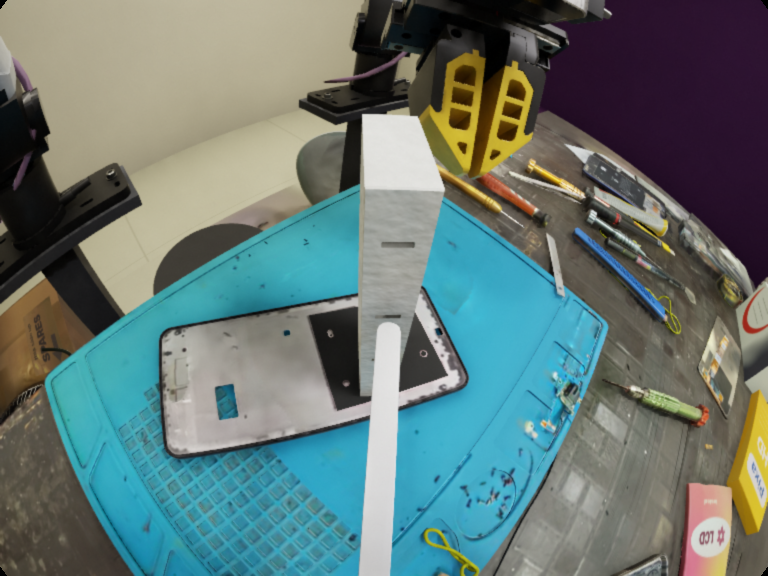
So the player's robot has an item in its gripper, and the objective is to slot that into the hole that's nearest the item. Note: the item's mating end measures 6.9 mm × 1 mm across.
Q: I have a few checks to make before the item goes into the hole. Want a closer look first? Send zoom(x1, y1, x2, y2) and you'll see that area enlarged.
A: zoom(310, 290, 490, 470)
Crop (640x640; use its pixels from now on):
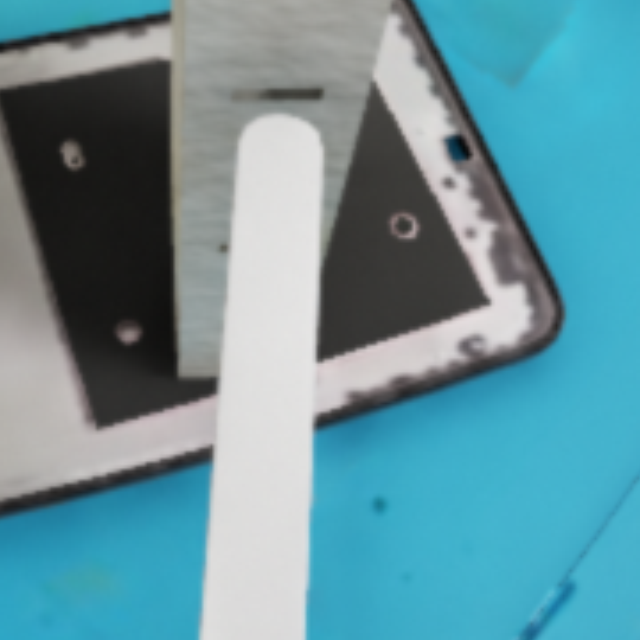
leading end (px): [281, 116]
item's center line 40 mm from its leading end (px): [252, 626]
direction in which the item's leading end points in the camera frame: [0.05, -0.81, 0.58]
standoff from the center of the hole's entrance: 4 mm
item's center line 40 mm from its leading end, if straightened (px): [325, 624]
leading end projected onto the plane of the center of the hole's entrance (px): [277, 70]
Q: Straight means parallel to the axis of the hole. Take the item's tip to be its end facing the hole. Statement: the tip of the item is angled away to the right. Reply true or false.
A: true
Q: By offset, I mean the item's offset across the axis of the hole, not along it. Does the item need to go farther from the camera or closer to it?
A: Farther from the camera, by 4 mm.
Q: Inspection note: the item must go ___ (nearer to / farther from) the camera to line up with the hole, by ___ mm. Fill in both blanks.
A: Farther from, 4 mm
